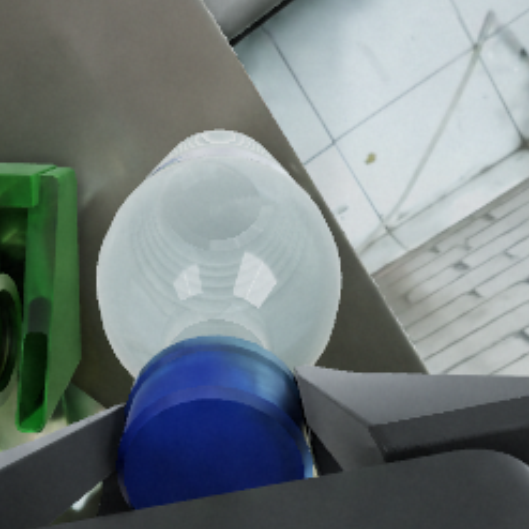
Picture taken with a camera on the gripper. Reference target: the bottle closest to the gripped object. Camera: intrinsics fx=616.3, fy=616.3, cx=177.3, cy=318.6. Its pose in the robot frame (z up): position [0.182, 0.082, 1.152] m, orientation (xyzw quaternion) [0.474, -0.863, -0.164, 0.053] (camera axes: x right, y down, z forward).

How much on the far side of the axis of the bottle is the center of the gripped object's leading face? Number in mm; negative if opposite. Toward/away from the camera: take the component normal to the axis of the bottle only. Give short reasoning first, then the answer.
Leading end at [215, 417], bottle at [216, 369]
Gap along the axis ≈ 30.1 mm
Pushed straight on, it lands at [216, 357]
Its miss has a component of 11.8 px to the near side
Scale that way ≈ 3.75 px/mm
Offset = 11.8 / 3.75 = 3.1 mm
Final answer: -3.1

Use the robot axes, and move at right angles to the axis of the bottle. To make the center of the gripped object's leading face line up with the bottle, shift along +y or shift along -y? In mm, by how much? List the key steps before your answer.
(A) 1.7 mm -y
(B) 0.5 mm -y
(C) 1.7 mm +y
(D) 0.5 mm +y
Move right ≈ 0.0 mm, along [-0.54, -0.84, 0.00]
Move to the far side ≈ 3.1 mm, along [-0.84, 0.54, 0.00]
y: 0.0 × -0.84 + 3.1 × 0.54 = 1.7 mm
Final answer: C

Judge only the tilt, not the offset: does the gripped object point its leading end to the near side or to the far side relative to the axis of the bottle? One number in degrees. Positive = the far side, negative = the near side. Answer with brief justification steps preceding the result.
If it were straight, the gripped object would be seen about 29° from end-on
It's seen about 31° from end-on
Its back end leans 31 - 29 = 2° to the far side, so its leading end points to the near side
Final answer: -2

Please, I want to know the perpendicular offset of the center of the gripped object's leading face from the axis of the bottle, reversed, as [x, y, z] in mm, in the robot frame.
[-2.6, 1.7, 0.0]

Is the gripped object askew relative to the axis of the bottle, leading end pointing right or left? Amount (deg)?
Right, 1°

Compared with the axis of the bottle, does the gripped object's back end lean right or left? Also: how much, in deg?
Left, 1°

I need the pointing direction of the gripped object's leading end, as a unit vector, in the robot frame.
[0.02, -0.03, -1.00]

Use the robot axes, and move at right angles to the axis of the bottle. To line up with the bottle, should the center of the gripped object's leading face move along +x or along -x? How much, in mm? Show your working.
Move right ≈ 0.0 mm, along [-0.54, -0.84, 0.00]
Move to the far side ≈ 3.1 mm, along [-0.84, 0.54, 0.00]
x: 0.0 × -0.54 + 3.1 × -0.84 = -2.6 mm
Final answer: -x, 2.6 mm

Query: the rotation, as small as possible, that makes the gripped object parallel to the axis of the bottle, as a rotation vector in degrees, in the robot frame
[2, 1, 0]

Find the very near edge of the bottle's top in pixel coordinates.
[216, 318]

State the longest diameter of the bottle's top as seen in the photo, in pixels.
107 px

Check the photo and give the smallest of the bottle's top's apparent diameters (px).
97 px

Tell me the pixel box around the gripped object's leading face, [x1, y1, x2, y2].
[127, 335, 306, 491]

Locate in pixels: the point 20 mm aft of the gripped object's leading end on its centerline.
[213, 478]

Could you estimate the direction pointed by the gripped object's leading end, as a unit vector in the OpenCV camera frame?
[0.08, -0.37, 0.93]

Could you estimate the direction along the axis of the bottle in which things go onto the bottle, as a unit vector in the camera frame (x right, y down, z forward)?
[0.06, -0.33, 0.94]
